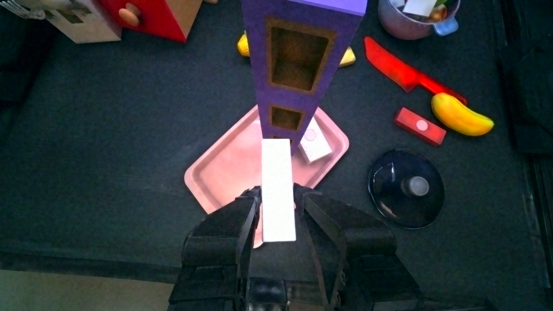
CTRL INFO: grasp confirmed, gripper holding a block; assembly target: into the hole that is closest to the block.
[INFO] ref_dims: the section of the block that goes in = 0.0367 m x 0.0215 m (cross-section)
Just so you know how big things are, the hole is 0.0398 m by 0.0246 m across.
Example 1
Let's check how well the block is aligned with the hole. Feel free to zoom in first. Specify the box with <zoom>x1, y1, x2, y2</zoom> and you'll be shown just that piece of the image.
<zoom>170, 70, 360, 260</zoom>
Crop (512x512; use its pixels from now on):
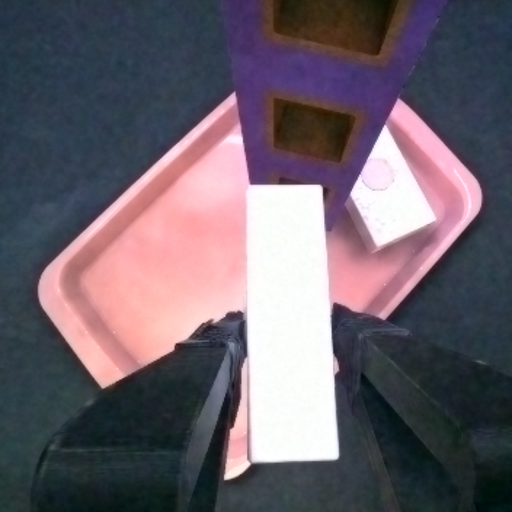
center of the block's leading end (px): (281, 209)
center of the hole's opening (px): (310, 134)
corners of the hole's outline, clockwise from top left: (273, 97), (356, 116), (339, 163), (273, 147)
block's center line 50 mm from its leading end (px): (287, 375)
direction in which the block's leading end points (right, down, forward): [-0.03, -0.94, 0.35]
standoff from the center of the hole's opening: 27.4 mm
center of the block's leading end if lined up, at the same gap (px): (291, 213)
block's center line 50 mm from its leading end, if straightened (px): (241, 371)
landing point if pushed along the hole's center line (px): (301, 129)
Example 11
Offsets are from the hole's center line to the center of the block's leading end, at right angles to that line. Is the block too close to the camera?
Yes.
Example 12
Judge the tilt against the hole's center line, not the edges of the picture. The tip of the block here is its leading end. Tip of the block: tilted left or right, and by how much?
Left by 15°
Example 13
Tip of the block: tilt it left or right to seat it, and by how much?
Right by 15°
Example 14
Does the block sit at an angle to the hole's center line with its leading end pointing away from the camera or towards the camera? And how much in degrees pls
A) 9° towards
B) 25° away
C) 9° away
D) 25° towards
C
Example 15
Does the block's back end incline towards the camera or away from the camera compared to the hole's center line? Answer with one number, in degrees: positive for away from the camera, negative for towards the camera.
-9
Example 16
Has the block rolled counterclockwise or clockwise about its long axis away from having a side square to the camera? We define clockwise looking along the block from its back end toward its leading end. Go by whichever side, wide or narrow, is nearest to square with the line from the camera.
clockwise
